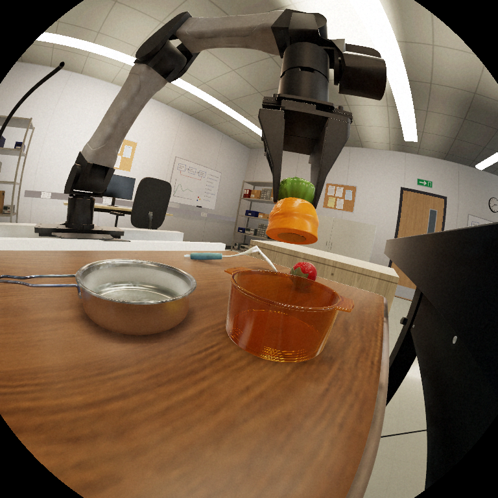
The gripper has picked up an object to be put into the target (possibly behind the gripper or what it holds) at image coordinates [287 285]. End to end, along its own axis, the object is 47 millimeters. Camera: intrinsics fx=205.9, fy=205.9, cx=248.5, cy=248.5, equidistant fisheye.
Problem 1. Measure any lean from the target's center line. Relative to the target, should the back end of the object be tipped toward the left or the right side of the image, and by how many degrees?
Toward the right side, 2.8 degrees
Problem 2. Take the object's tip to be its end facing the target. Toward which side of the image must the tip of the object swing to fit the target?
Left
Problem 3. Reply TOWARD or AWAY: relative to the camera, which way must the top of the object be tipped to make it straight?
TOWARD
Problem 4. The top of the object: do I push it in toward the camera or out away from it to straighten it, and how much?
In toward the camera, 17.8 degrees
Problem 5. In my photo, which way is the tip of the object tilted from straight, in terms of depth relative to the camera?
Toward the camera
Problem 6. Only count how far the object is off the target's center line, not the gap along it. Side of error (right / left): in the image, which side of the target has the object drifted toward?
Left
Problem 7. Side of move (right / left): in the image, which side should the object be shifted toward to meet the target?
Right
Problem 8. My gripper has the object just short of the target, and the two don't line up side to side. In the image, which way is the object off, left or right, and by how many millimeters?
Left, 4.4 mm
